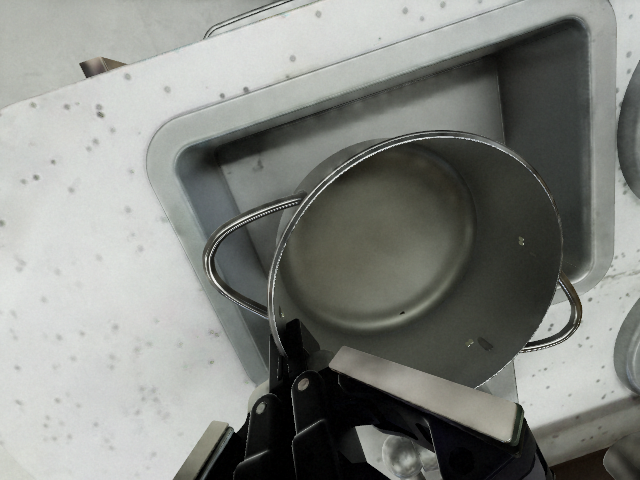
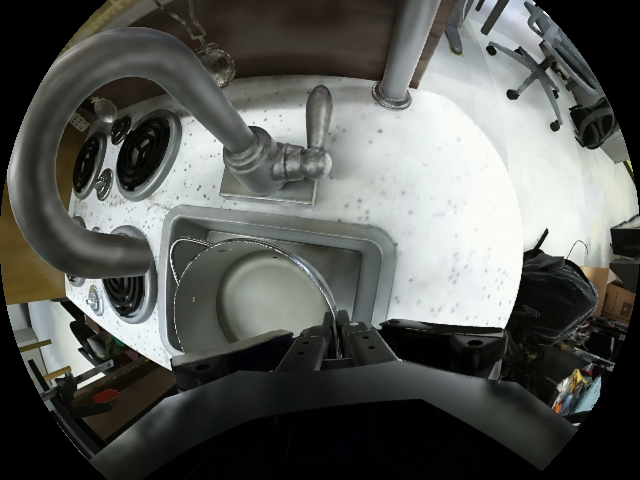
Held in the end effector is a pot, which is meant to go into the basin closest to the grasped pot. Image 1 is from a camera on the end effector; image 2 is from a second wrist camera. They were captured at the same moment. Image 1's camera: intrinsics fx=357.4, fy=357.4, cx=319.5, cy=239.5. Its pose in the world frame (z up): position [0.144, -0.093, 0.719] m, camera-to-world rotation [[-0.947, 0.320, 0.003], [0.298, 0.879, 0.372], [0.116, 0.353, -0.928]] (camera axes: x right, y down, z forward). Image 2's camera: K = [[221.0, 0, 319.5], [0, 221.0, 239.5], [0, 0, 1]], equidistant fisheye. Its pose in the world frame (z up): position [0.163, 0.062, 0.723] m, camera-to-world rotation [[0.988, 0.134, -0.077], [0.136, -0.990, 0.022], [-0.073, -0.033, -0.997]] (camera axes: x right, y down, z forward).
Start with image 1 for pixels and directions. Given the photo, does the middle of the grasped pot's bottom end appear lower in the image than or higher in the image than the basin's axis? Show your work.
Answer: Leading end at x=377, y=242, basin at x=410, y=223
Gap along the axis ≈ 4.9 mm
Pushed straight in, it lands at x=375, y=239
Its miss has a component of 14.4 px toward the bottom of the picture
Scale that way ≈ 1.61 px/mm
Offset = 14.4 / 1.61 = 8.9 mm
So: Lower

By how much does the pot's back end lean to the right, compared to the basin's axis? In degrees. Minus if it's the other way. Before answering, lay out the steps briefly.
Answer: Leading end at x=377, y=242
50 mm back along its center line: x=412, y=280
If it were straight, that would be at x=406, y=282
The difference has a component of 5.8 px to the right
At about 2.16 px/mm, that's 5.8 / 2.16 = 2.7 mm
Its back end leans asin(2.7 / 50) = 3° that way, so its leading end points to the left
So: 3
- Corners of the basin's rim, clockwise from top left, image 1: x=166, y=154, x=590, y=10, x=594, y=276, x=275, y=383
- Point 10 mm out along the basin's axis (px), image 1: x=416, y=229
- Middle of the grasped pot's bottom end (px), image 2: x=272, y=312
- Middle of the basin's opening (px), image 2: x=251, y=308
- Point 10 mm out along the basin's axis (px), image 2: x=247, y=311
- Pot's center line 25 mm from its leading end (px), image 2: x=262, y=320
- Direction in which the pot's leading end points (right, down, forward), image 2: [0.13, 0.04, 0.99]
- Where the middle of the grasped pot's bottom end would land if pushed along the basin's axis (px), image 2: x=274, y=310

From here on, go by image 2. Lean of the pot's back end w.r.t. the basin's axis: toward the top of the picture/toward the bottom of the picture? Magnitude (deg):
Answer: 1° up
